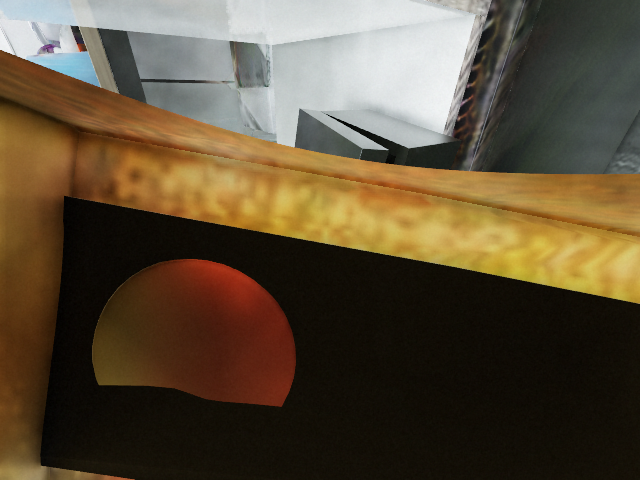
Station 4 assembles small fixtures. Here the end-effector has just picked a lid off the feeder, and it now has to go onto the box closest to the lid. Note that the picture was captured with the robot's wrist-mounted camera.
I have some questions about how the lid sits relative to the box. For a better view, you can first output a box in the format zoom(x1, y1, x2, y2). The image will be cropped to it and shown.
zoom(180, 0, 500, 320)
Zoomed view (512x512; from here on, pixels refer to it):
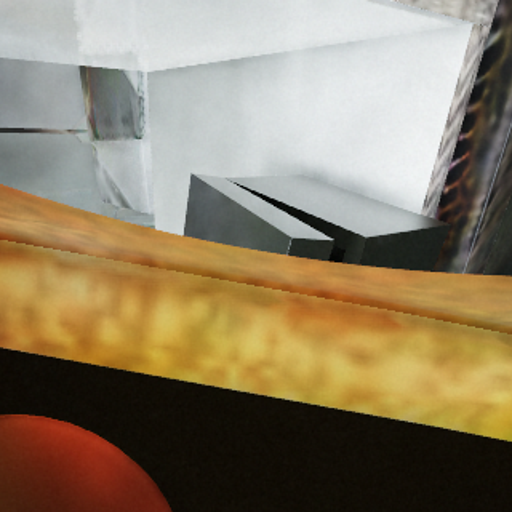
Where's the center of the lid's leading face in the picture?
(245, 304)
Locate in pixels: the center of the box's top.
(266, 302)
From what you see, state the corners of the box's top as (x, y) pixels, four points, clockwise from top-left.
(222, 176), (368, 236), (310, 428), (209, 338)
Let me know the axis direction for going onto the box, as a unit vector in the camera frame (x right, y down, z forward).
[0.83, -0.28, 0.49]
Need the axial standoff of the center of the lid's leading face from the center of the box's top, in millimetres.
13.2 mm
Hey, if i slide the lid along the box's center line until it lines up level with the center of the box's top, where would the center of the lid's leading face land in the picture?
(265, 300)
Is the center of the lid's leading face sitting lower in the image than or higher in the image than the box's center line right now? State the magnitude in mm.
higher, 1.1 mm
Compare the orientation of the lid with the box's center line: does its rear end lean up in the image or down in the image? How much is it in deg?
up, 10 degrees
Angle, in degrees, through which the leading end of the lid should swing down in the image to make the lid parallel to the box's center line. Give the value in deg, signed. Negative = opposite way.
-10
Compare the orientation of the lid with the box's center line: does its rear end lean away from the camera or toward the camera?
away
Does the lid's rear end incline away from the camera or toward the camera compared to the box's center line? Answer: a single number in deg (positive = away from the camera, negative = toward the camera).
5
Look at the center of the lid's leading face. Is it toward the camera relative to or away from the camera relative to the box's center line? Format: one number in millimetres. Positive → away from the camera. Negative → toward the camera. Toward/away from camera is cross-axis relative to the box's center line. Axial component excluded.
1.0
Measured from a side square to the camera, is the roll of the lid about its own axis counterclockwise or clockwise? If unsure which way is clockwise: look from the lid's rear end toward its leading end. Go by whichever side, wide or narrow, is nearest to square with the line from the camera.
clockwise
